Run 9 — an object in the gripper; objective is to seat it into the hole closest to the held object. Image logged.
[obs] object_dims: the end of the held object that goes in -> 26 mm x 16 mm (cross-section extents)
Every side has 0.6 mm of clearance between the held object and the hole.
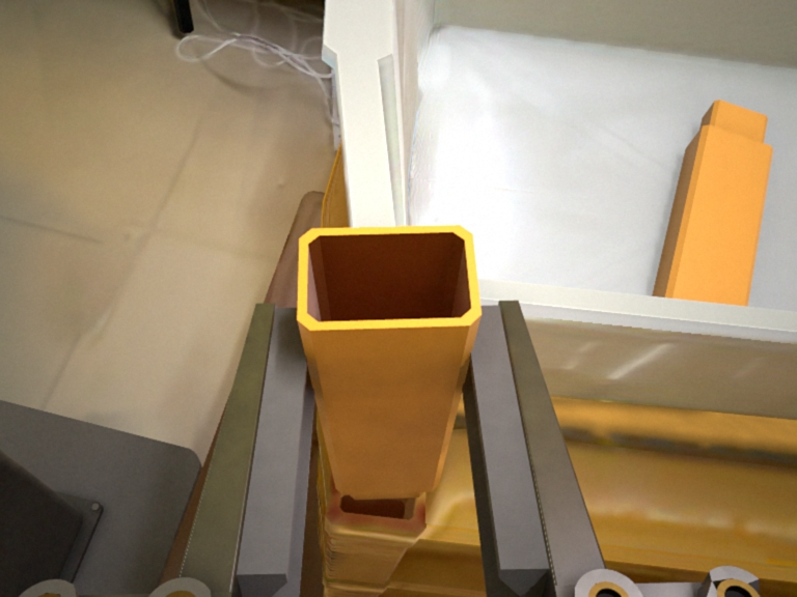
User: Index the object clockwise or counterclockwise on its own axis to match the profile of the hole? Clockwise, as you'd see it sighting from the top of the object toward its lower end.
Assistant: clockwise
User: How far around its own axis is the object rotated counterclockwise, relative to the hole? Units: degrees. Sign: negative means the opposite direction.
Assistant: 8
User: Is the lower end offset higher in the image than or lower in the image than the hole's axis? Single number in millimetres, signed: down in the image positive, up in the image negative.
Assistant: -4
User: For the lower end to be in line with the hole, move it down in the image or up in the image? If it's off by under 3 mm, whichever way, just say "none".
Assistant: down
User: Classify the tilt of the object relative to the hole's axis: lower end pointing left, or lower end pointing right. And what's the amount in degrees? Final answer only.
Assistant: right, 5°
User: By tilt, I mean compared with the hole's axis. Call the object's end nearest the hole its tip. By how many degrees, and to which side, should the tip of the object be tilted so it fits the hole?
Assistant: 5° to the left
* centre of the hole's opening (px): x=379, y=492
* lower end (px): x=386, y=475
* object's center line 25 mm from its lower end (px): x=386, y=455
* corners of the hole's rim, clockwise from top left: x=344, y=464, x=418, y=473, x=414, y=521, x=338, y=512
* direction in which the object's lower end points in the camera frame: [-0.02, 0.48, 0.88]
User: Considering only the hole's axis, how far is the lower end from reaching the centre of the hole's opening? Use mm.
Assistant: Can't tell exactly from nearly end-on: about 0 to 15 mm. A look from the side would help.
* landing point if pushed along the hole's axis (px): x=384, y=480
